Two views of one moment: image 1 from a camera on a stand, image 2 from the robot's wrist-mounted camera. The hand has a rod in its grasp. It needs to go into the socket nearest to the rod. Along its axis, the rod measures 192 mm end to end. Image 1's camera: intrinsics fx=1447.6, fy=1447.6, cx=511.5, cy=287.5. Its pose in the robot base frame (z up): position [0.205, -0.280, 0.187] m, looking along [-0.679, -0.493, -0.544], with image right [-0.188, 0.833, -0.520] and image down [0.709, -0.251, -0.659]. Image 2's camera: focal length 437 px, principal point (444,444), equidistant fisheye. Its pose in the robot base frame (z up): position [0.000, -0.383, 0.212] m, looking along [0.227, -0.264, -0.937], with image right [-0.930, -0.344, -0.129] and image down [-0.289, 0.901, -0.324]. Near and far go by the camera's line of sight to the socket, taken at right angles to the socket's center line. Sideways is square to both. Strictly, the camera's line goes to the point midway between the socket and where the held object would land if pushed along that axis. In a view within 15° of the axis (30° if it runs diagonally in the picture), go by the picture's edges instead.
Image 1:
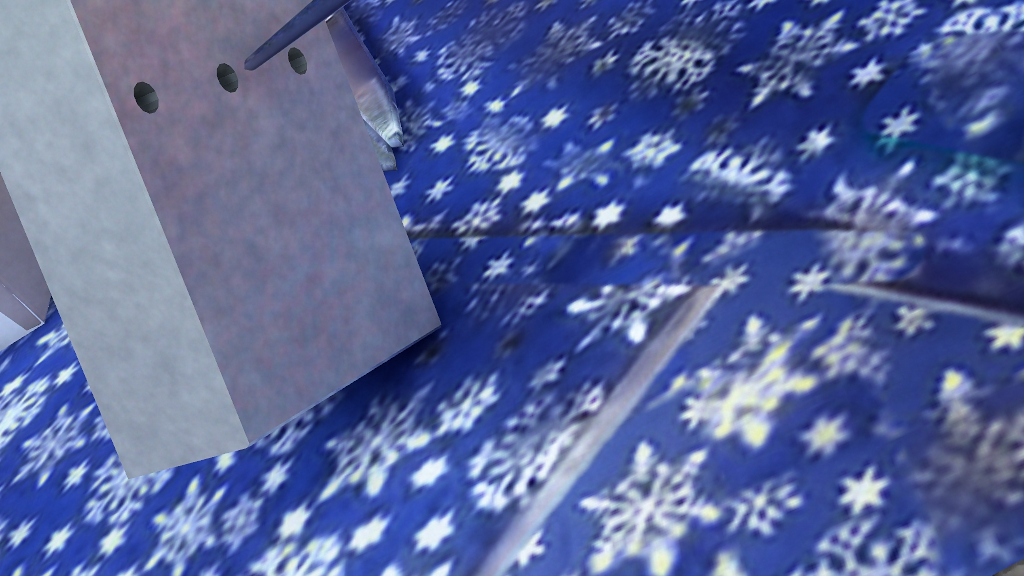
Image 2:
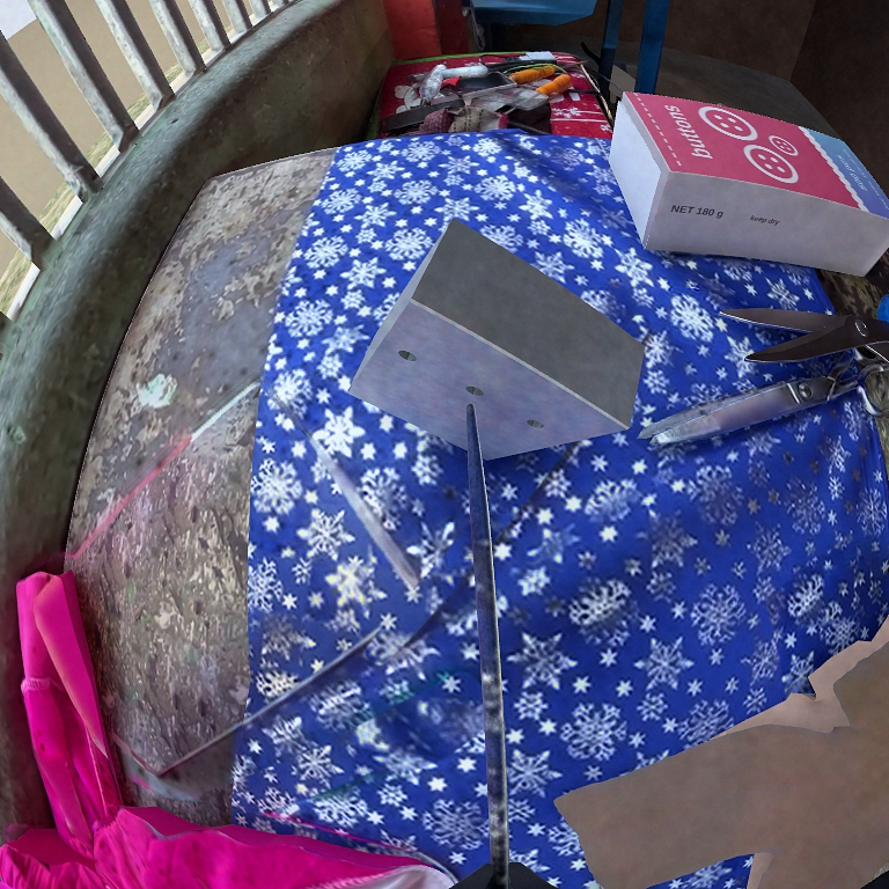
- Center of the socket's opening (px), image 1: (227,77)
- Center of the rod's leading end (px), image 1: (244,69)
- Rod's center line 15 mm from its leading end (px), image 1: (313,14)
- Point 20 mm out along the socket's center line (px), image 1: (319,37)
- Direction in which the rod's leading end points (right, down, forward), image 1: [-0.79, 0.57, 0.22]
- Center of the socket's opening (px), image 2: (474,391)
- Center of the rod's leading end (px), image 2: (470,403)
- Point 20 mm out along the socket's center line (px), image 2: (450,456)
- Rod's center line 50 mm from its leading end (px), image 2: (485,590)
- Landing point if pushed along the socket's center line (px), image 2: (474,390)
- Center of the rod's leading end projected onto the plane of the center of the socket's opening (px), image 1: (226,76)

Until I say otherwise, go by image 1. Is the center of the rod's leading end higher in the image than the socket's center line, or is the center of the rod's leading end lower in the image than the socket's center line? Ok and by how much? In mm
Higher, 0.2 mm

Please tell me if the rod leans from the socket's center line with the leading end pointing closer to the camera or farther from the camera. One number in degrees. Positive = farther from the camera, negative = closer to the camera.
-20

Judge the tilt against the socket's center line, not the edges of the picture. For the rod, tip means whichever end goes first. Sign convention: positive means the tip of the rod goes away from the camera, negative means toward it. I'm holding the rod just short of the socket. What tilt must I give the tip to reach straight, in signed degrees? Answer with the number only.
20

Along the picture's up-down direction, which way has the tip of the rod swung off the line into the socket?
Downward

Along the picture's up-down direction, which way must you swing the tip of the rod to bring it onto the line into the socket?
Upward

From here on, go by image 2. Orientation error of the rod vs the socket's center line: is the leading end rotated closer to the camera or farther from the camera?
Farther

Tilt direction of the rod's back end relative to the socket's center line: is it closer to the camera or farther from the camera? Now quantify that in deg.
Closer, 10 degrees

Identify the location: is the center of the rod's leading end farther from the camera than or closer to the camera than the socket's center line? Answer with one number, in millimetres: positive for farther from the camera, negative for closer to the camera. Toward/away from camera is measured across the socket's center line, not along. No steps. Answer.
-0.2
